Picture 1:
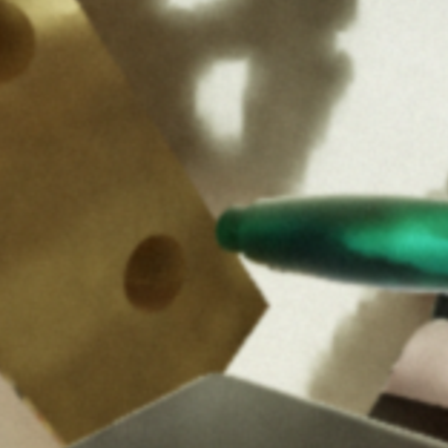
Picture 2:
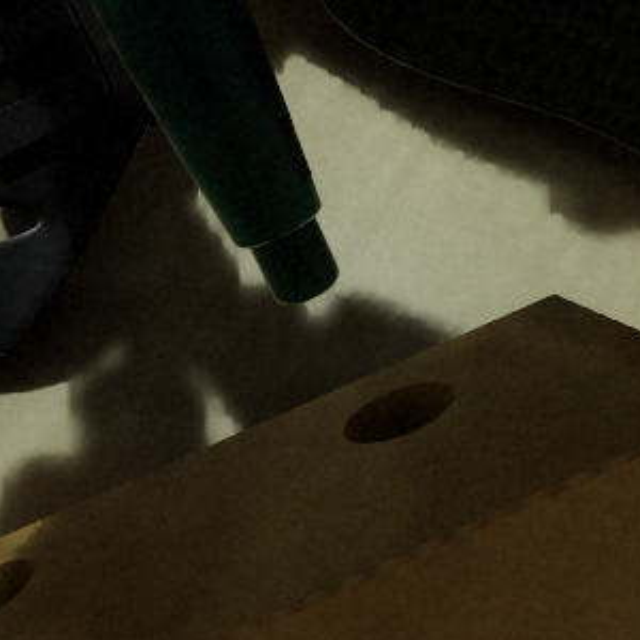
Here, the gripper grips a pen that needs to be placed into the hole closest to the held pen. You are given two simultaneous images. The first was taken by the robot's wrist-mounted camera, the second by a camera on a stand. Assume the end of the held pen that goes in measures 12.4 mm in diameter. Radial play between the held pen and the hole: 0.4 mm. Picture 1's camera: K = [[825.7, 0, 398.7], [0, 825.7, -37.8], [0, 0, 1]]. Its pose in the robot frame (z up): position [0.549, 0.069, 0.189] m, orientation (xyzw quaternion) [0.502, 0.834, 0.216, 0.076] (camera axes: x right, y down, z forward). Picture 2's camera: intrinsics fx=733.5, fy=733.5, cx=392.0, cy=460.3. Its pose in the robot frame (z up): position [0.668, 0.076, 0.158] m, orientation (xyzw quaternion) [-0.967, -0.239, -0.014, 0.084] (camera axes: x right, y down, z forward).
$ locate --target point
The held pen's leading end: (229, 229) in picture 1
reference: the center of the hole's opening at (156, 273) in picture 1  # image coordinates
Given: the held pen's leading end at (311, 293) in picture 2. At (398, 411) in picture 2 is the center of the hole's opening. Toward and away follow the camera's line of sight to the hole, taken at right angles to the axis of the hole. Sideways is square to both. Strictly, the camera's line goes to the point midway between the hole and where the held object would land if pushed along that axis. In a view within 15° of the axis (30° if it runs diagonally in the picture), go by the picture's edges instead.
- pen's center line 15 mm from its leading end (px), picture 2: (248, 163)
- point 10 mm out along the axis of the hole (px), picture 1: (193, 278)
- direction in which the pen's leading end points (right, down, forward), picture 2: [0.39, 0.80, 0.46]
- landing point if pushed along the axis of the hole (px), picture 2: (357, 400)
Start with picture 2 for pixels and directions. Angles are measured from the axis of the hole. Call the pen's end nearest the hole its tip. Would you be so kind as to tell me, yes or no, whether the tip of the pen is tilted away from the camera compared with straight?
Yes
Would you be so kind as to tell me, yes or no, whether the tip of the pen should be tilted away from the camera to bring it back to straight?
No
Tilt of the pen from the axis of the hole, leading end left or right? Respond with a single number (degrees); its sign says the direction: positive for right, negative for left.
3
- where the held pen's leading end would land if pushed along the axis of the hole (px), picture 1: (176, 224)
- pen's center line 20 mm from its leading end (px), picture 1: (311, 235)
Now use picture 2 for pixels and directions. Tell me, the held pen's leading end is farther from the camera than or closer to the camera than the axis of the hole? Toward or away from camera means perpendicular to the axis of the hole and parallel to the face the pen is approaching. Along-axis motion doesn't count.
farther
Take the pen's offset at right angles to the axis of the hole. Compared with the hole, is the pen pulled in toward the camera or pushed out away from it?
Pushed out
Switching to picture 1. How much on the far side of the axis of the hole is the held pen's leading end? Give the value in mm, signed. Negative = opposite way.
2.5
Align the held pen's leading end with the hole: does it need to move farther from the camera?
no
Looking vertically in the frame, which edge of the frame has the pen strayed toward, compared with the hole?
The top edge
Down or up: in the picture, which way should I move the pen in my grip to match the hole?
down
